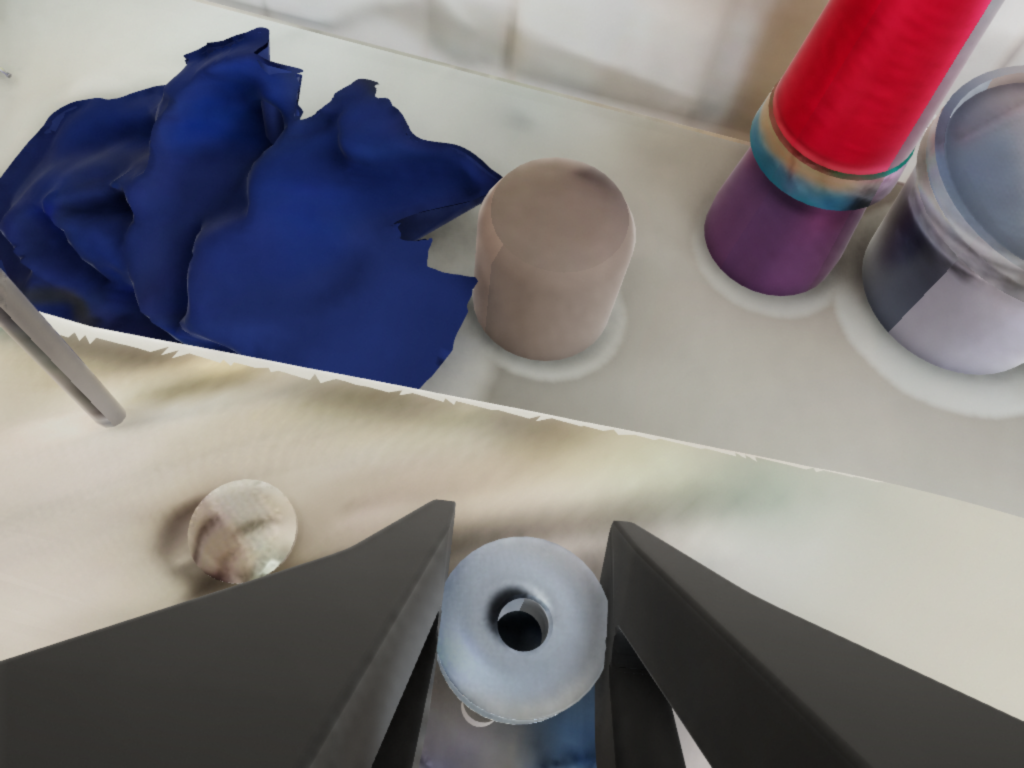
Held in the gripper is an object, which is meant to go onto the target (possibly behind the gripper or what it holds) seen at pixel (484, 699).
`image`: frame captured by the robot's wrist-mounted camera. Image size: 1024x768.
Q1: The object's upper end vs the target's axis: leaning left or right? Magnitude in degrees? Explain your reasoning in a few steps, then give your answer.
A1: Lower end at (517, 635)
10 mm back along its center line: (524, 622)
If it were straight, that would be at (524, 622)
The difference has a component of 0.0 px left
At about 8.65 px/mm, that's 0.0 / 8.65 = 0.0 mm
Its upper end leans asin(0.0 / 10) = 0° that way
So: 0°

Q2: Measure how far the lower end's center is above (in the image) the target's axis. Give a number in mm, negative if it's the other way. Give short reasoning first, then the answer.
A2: Lower end at (517, 635), target at (484, 699)
Gap along the axis ≈ 8.9 mm
Pushed straight on, it lands at (512, 644)
Its miss has a component of 54.9 px up in the image
Scale that way ≈ 7.87 px/mm
Offset = 54.9 / 7.87 = 7.0 mm
So: 7.0

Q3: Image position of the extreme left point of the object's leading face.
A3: (434, 634)

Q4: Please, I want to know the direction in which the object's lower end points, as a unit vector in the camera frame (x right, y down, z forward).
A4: [-0.07, 0.42, 0.90]
